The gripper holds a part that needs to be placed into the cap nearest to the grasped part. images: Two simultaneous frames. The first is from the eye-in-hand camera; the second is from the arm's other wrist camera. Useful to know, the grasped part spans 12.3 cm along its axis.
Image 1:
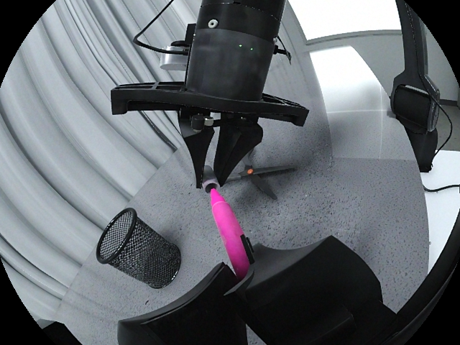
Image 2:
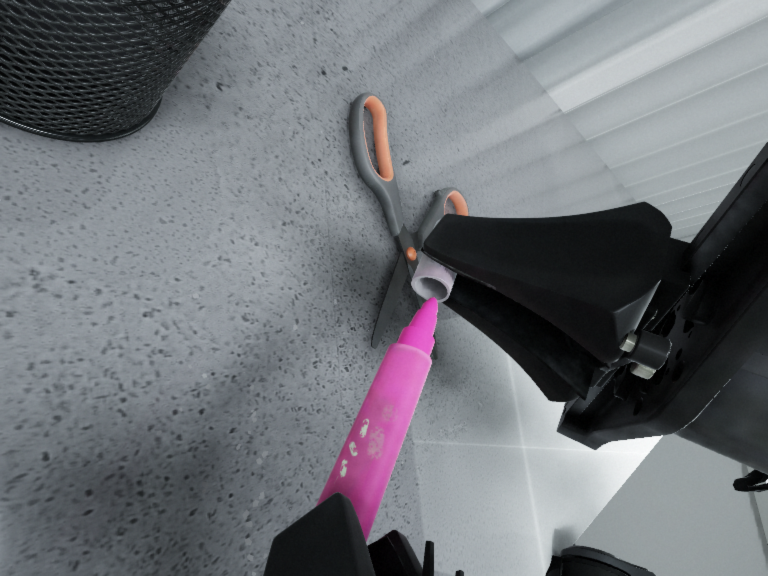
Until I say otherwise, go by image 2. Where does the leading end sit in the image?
(434, 298)
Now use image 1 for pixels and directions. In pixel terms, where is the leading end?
(212, 189)
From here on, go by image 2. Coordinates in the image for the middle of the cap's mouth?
(431, 289)
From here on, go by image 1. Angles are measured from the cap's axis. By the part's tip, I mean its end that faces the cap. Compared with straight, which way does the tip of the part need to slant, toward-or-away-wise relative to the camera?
Away from the camera
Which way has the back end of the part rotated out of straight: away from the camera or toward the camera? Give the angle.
Away from the camera, 2.0°
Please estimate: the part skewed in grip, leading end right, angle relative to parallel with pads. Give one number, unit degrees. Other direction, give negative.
-0.1
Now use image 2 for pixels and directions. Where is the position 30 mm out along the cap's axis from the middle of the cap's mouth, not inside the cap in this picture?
(404, 357)
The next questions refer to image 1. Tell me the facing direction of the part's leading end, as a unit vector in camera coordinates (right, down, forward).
[-0.32, -0.52, 0.79]
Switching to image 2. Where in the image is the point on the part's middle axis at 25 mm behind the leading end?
(410, 356)
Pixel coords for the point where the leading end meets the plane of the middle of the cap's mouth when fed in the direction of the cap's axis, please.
(437, 289)
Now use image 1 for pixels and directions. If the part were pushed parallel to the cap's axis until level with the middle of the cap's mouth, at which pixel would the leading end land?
(211, 186)
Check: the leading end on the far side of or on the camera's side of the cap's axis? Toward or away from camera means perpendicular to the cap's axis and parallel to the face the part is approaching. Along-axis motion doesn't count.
Camera's side
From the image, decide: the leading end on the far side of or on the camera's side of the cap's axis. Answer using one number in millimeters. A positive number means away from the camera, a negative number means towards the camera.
-2
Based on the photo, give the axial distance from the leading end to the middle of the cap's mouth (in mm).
4
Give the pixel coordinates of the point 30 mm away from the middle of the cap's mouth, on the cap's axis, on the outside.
(220, 210)
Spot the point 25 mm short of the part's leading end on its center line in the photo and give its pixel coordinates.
(220, 208)
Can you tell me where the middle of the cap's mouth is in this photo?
(211, 188)
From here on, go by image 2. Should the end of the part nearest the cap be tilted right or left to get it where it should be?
left
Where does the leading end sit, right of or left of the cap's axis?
Right
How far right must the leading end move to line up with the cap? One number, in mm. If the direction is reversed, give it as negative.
-2
